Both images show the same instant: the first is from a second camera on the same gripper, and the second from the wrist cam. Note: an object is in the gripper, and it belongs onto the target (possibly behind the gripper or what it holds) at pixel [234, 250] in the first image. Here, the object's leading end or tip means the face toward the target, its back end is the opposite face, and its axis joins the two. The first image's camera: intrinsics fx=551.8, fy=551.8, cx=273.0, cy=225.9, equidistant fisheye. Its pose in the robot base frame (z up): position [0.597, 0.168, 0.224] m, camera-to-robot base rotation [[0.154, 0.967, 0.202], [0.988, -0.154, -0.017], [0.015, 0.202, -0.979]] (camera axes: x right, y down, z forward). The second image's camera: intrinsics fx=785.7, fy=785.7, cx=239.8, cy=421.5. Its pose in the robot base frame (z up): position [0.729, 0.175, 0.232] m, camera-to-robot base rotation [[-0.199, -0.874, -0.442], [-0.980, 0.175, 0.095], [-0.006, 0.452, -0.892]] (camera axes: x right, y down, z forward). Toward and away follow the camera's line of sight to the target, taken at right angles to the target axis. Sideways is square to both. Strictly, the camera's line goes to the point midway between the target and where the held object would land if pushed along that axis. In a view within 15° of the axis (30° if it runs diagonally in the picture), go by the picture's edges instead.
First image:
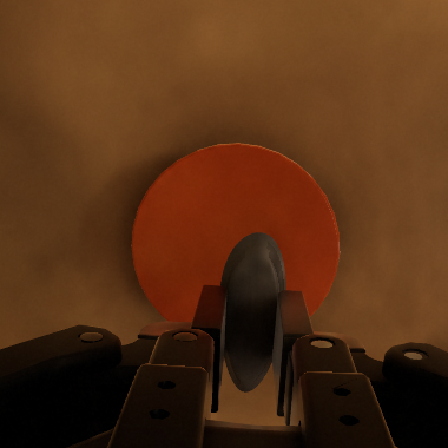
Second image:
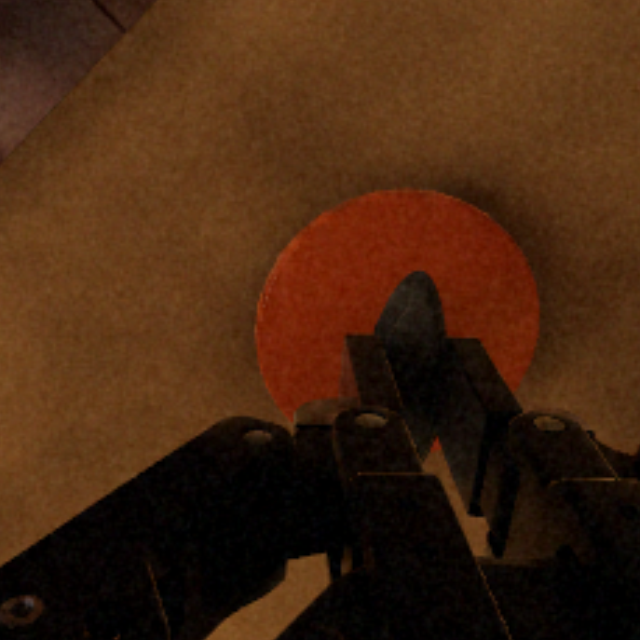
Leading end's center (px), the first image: (251, 317)
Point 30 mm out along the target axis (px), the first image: (229, 274)
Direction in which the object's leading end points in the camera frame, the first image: [-0.02, -0.22, 0.97]
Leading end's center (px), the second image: (402, 384)
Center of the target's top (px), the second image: (397, 338)
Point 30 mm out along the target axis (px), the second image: (418, 383)
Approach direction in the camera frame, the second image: [0.01, -0.45, 0.89]
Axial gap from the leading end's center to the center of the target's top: 47 mm
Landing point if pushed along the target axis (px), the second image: (371, 312)
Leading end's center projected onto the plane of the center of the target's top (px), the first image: (254, 271)
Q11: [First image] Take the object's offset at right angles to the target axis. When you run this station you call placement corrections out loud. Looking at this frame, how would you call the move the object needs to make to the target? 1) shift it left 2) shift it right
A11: 1
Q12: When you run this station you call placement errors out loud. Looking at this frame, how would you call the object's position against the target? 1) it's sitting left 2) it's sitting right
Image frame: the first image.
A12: 2
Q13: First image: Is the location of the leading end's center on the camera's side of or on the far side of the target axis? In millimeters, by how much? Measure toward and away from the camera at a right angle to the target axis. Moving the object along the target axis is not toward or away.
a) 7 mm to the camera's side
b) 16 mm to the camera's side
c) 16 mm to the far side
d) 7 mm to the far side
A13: d
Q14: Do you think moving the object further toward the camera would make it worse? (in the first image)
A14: No
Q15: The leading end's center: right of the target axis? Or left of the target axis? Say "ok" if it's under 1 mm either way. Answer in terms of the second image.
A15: Left
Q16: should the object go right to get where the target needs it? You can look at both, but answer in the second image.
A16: yes
